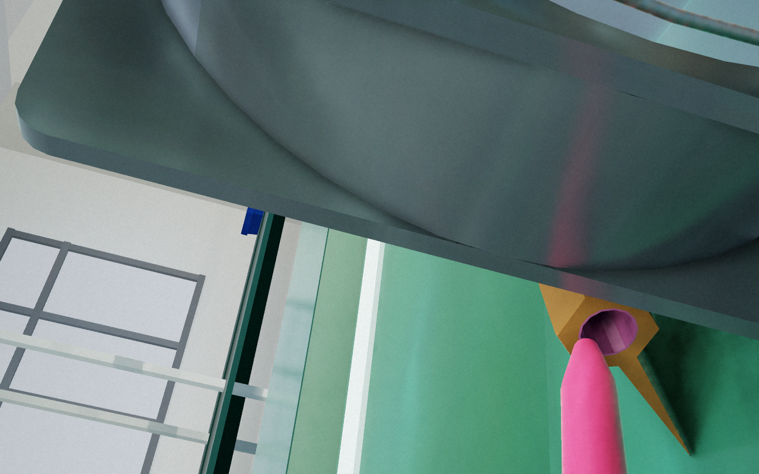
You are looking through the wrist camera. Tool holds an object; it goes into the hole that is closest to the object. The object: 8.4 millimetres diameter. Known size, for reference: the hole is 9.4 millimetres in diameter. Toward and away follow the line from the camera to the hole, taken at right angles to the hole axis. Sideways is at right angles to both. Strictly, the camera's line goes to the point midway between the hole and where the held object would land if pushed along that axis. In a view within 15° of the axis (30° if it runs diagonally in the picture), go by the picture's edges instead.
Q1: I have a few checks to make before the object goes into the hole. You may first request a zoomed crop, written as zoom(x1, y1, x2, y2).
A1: zoom(420, 194, 700, 474)
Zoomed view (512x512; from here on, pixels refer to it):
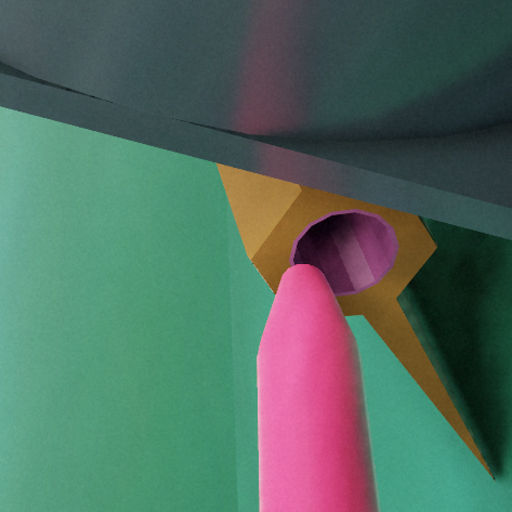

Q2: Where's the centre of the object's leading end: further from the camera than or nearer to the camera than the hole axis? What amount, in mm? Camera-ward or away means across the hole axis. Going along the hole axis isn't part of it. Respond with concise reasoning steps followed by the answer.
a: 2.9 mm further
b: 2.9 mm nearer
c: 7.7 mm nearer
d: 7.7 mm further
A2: Leading end at [303, 282], hole at [343, 253]
Gap along the axis ≈ 5.3 mm
Pushed straight in, it lands at [290, 247]
Its miss has a component of 24.3 px nearer to the camera
Scale that way ≈ 8.45 px/mm
Offset = 24.3 / 8.45 = 2.9 mm
So: b

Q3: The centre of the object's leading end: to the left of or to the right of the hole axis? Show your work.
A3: Leading end at [303, 282], hole at [343, 253]
Gap along the axis ≈ 5.3 mm
Pushed straight in, it lands at [290, 247]
Its miss has a component of 47.5 px to the left
Scale that way ≈ 10.98 px/mm
Offset = 47.5 / 10.98 = 4.3 mm
So: left

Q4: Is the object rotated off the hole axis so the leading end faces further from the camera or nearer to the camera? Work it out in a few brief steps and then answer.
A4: Leading end at [303, 282]
20 mm back along its center line: [313, 422]
If it were straight, that would be at [364, 442]
The difference has a component of 30.4 px nearer to the camera
At about 9.39 px/mm, that's 30.4 / 9.39 = 3.2 mm
Its back end leans asin(3.2 / 20) = 9° that way, so its leading end points further from the camera
So: further

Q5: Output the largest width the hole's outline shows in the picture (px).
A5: 103

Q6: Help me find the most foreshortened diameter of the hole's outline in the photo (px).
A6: 78

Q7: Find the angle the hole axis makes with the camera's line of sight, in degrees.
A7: 40

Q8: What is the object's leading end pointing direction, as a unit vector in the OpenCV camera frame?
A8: [0.19, -0.42, 0.89]
